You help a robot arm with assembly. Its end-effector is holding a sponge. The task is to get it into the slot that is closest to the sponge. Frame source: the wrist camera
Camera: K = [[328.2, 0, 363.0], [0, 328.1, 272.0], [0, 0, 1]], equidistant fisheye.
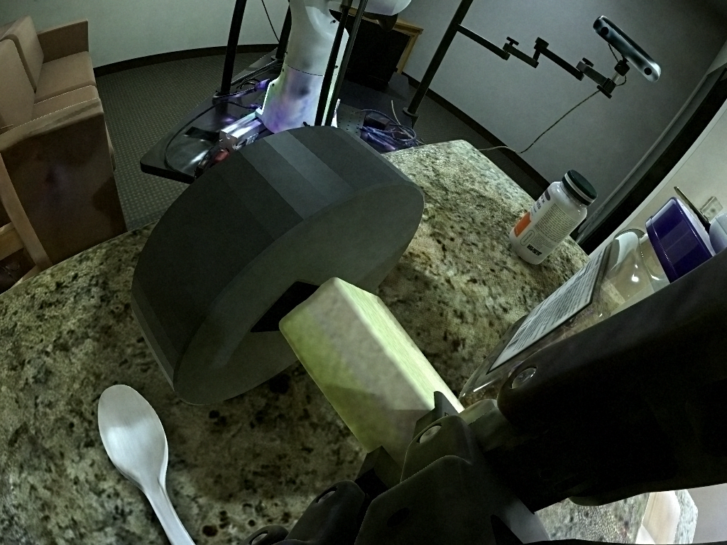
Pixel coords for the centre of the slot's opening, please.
[314, 310]
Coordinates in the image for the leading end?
[338, 304]
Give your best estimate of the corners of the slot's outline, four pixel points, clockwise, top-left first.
[295, 280], [357, 295], [325, 326], [247, 333]
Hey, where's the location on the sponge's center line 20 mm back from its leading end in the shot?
[370, 349]
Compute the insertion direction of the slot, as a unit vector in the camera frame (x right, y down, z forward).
[-0.67, -0.70, 0.25]
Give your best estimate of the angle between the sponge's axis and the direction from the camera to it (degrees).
77
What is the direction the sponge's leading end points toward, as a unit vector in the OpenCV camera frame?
[-0.59, -0.77, 0.25]
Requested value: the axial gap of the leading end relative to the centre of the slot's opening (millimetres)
6.6
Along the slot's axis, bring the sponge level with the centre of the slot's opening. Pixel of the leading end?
[326, 291]
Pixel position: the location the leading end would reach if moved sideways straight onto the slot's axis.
[325, 322]
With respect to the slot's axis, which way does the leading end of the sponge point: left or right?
Right
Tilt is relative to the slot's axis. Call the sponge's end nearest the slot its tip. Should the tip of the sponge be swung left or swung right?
It should be swung left.
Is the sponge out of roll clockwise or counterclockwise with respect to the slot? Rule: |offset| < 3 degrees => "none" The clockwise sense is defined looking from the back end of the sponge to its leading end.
none
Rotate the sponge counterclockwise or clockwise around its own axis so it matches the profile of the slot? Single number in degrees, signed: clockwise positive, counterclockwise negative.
-2
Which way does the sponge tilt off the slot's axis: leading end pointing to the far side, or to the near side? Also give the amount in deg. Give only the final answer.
1 degree to the near side
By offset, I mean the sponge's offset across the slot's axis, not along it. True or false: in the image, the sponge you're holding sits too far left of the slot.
False
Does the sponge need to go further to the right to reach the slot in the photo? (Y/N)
N
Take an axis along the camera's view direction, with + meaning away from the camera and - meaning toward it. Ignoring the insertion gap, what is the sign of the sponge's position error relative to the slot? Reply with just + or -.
-
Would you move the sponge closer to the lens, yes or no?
No
